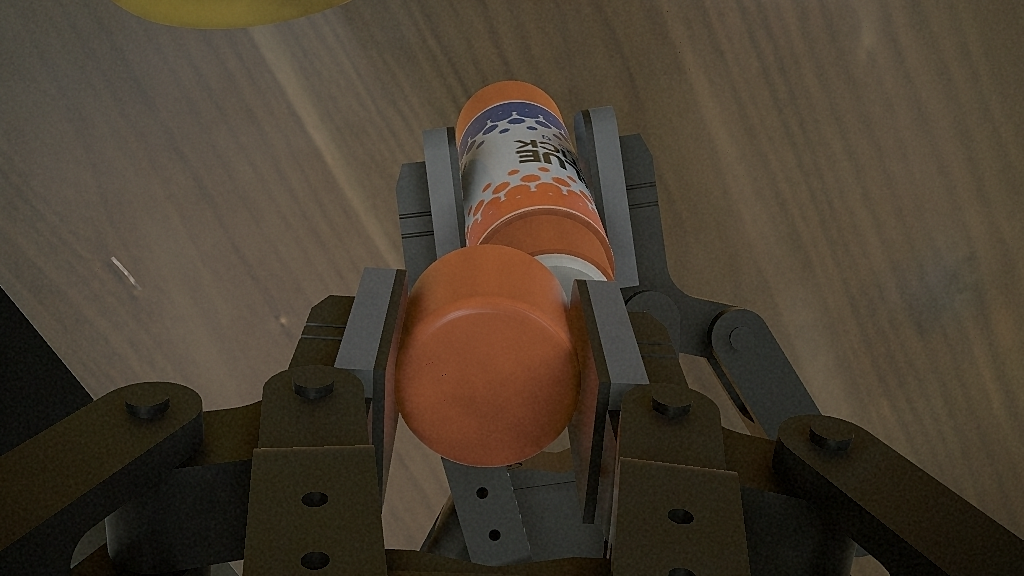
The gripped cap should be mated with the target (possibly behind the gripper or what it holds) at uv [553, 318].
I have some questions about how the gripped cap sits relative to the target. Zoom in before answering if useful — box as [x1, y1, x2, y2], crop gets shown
[170, 100, 610, 540]
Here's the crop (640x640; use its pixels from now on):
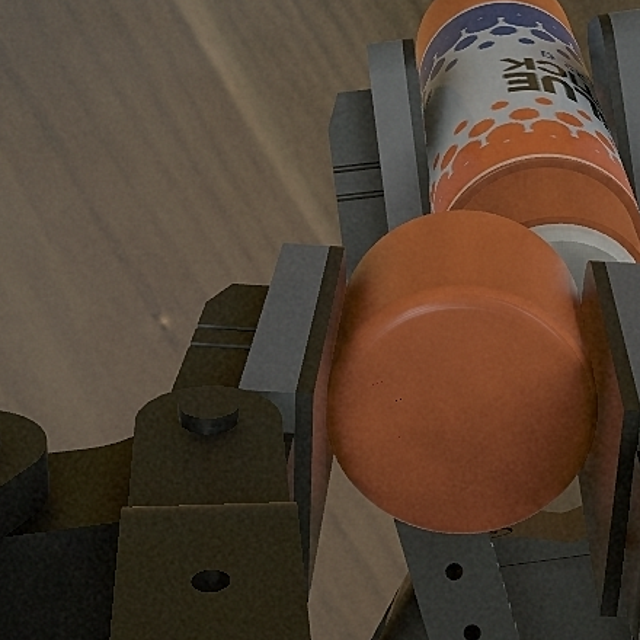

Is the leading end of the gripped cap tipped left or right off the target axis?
right

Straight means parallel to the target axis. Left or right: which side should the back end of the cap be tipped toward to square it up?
Right

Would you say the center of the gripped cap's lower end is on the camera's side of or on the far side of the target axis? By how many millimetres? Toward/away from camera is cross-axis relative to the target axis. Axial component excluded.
6.8 mm to the camera's side

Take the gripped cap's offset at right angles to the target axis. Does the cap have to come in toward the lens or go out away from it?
out

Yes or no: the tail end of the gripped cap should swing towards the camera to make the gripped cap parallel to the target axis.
no

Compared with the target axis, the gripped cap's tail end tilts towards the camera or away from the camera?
towards
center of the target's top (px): [557, 318]
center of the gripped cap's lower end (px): [461, 324]
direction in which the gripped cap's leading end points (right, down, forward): [-0.02, -0.35, 0.94]
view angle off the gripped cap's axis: 22°
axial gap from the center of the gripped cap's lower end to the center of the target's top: 8.6 mm
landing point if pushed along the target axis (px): [456, 288]
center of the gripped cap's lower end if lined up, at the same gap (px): [566, 355]
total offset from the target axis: 13.0 mm
